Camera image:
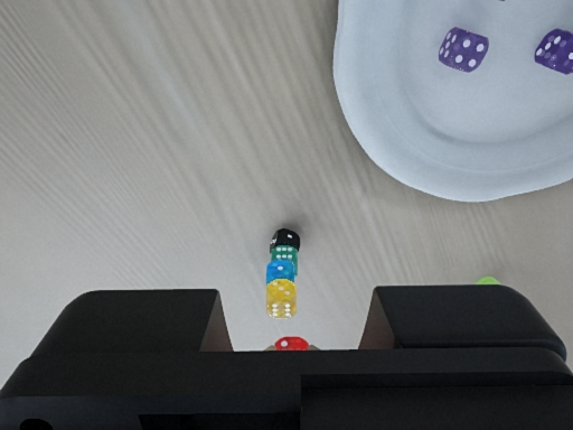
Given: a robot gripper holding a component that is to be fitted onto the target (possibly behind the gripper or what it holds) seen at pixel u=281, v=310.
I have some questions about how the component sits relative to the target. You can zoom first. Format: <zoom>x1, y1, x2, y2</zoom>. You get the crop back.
<zoom>230, 270, 350, 390</zoom>
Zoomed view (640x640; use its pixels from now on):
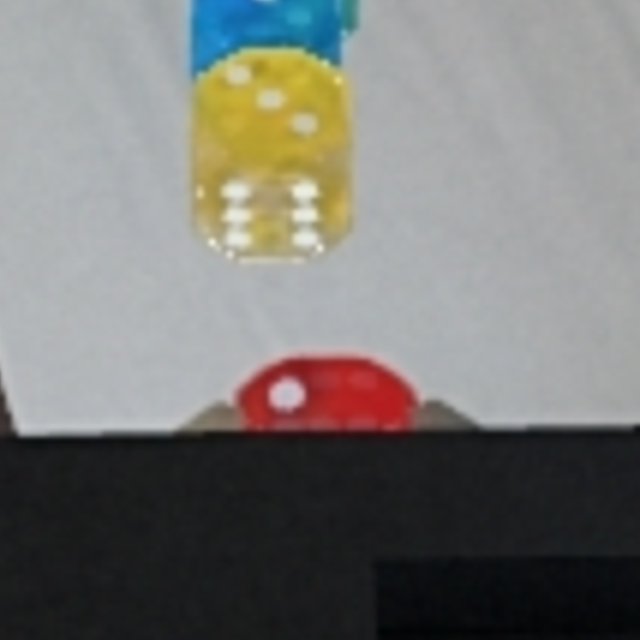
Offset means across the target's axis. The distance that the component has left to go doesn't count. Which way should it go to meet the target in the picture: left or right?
Left
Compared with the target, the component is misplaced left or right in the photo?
Right
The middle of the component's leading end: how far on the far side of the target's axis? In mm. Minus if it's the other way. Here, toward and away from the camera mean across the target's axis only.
0
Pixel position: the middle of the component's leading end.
(324, 401)
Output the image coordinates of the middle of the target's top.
(271, 215)
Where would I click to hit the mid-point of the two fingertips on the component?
(315, 450)
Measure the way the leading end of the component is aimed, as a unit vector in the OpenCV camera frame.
[-0.01, -0.61, 0.80]
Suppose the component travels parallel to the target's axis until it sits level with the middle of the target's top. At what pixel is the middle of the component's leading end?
(322, 213)
